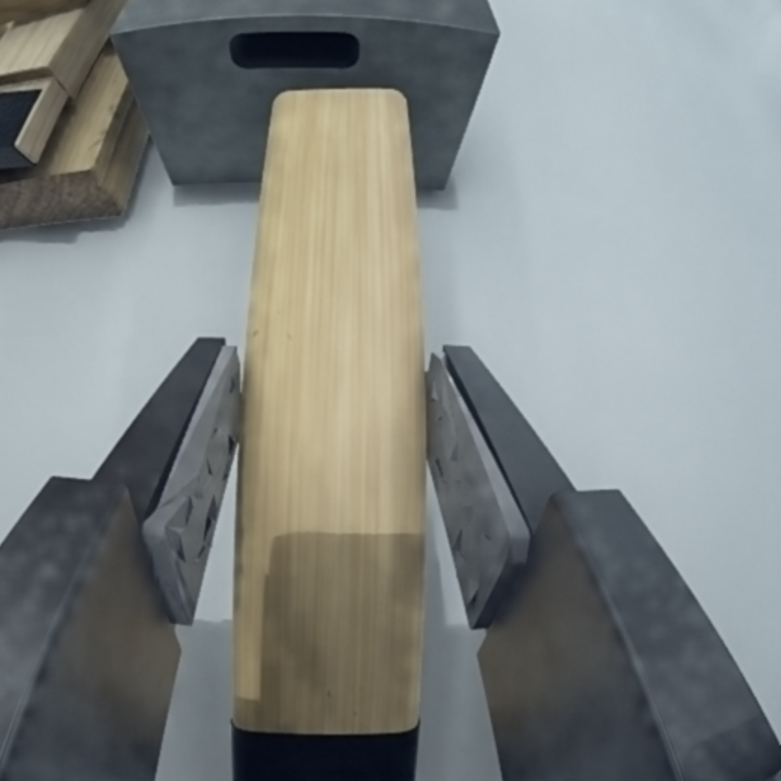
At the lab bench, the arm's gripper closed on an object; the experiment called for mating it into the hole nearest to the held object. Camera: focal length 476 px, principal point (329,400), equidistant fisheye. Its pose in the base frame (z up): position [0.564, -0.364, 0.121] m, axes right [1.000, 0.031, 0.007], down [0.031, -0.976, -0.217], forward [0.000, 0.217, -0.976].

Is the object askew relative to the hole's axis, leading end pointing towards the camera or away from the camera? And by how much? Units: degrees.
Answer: 1° away

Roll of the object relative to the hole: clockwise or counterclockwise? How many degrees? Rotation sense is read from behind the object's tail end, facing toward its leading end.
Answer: 4° counterclockwise

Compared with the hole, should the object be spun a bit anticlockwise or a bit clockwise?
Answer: clockwise

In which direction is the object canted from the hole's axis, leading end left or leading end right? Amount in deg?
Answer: 0°

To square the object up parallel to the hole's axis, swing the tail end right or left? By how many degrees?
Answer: 0°

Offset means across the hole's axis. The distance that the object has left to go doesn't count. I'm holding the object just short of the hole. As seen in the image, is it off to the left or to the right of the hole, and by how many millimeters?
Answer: To the right, 11.1 mm

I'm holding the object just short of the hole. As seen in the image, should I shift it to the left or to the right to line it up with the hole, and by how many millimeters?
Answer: To the left, 11.1 mm

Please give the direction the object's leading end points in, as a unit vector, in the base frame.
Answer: [-0.01, 1.00, -0.01]

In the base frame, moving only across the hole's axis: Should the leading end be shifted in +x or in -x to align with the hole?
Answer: -x

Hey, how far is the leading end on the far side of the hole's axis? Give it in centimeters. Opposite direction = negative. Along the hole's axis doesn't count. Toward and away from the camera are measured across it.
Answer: 0.41

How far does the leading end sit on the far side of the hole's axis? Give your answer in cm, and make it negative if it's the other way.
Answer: 0.41

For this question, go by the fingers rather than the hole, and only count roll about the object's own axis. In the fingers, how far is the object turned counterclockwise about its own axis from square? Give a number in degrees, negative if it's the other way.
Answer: 5

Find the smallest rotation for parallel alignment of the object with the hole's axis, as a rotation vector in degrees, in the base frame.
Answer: [1, 0, 0]

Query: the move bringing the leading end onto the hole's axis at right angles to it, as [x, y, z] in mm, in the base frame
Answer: [-10.7, 0.0, 4.9]

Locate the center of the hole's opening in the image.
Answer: (294,50)

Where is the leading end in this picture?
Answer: (339,102)

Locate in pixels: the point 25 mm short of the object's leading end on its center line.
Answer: (338,187)

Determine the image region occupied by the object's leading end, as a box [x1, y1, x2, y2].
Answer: [274, 86, 405, 119]

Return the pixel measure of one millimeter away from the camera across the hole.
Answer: 3.3

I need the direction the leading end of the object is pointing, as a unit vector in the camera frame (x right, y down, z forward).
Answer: [0.03, -0.97, 0.23]

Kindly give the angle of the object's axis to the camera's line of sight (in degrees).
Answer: 41

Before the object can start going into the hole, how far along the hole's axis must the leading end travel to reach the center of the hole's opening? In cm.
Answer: 1.39 cm

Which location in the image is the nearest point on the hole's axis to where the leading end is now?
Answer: (289,85)

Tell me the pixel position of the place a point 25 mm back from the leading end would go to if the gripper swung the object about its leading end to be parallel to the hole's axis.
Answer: (337,188)
